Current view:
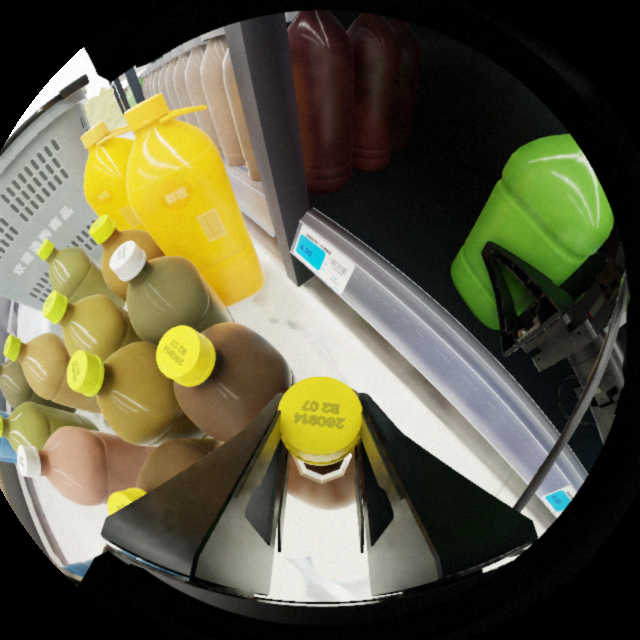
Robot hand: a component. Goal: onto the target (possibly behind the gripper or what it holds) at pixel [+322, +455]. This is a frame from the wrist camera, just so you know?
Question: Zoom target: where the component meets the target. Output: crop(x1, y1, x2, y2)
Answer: crop(220, 340, 410, 530)
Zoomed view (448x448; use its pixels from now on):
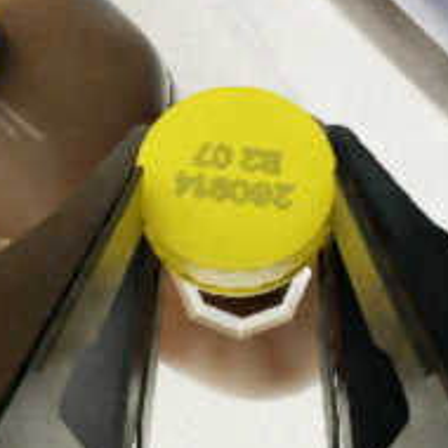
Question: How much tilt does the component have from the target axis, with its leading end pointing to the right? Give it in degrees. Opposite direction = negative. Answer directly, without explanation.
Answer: -2
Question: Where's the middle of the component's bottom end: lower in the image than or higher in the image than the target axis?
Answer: Higher
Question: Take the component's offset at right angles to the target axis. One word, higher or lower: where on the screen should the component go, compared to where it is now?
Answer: lower
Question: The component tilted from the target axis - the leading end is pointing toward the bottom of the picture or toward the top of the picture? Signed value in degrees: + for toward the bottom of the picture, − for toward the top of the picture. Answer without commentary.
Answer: 16
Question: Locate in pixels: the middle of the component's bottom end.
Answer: (236,205)
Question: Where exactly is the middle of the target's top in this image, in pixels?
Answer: (240,273)
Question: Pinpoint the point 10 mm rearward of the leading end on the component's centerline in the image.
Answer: (236,186)
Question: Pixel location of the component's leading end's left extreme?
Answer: (143,202)
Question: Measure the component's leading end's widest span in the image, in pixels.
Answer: 188
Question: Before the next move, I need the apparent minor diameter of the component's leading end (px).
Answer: 174
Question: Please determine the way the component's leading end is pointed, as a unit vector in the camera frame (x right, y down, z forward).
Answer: [0.01, 0.66, 0.75]
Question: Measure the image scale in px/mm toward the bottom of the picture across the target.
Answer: 5.3
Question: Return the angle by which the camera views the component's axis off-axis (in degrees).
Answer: 17
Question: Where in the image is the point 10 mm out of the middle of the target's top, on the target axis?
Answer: (238,279)
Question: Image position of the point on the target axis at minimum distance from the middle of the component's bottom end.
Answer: (238,278)
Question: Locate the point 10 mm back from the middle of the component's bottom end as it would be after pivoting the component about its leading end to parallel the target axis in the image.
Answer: (233,204)
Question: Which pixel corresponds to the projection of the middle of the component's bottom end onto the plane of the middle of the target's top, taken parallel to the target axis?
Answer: (239,205)
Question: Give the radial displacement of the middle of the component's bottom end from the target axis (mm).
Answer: 13
